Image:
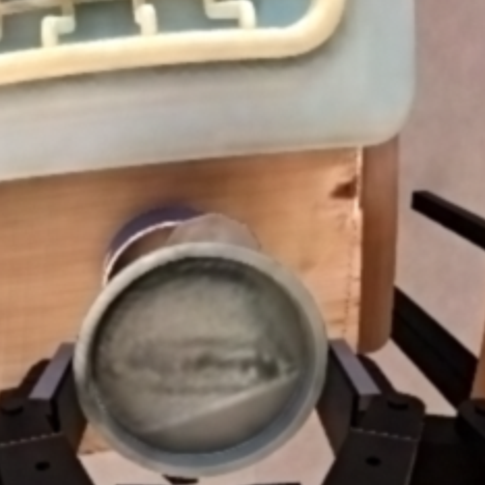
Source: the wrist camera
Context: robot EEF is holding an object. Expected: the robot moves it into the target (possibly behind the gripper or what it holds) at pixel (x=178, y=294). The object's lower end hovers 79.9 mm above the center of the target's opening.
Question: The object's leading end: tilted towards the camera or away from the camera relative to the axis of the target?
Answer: away
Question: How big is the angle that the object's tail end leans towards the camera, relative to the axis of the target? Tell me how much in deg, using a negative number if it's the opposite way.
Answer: 8
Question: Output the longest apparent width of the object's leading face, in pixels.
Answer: 211
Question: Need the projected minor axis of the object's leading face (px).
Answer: 193
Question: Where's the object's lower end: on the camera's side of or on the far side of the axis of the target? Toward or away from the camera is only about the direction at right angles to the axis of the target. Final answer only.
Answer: camera's side
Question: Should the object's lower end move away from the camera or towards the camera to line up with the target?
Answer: away
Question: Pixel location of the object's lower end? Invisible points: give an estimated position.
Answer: (200, 358)
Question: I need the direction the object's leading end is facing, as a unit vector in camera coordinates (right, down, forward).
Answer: [-0.08, -0.22, 0.97]
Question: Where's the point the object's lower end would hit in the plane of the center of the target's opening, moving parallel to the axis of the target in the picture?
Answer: (169, 256)
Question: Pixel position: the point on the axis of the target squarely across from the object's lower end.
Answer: (211, 408)
